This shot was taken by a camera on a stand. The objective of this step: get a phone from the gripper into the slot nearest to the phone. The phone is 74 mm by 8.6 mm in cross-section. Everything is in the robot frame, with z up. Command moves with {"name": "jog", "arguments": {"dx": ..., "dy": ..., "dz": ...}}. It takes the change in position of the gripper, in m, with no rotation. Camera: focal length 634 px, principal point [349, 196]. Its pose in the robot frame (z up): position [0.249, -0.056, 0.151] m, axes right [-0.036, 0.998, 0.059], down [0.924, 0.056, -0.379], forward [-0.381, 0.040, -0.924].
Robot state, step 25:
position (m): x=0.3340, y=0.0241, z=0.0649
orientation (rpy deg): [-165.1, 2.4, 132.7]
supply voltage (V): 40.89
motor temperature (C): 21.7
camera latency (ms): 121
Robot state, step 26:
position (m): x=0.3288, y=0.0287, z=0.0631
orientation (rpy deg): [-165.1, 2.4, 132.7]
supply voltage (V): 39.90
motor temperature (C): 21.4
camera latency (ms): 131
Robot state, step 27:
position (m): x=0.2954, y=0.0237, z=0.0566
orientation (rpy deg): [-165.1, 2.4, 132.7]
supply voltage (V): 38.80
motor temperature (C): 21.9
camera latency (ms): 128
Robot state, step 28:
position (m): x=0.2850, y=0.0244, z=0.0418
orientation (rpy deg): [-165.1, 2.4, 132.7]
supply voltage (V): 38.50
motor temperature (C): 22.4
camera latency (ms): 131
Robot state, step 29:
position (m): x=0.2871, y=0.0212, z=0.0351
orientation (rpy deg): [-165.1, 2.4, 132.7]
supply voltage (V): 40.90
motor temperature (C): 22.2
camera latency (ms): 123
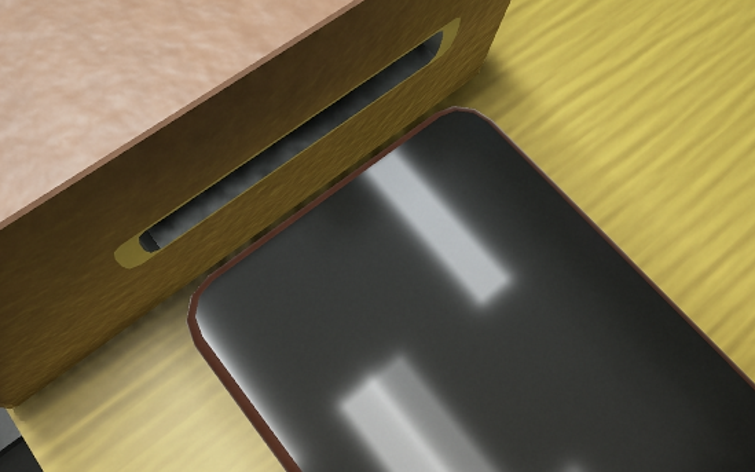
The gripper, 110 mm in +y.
{"name": "jog", "arguments": {"dx": 0.0000, "dy": 0.1100, "dz": 0.0000}}
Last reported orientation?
[-165.1, 2.4, 132.7]
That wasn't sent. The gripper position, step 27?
x=0.2954, y=0.0237, z=0.0566
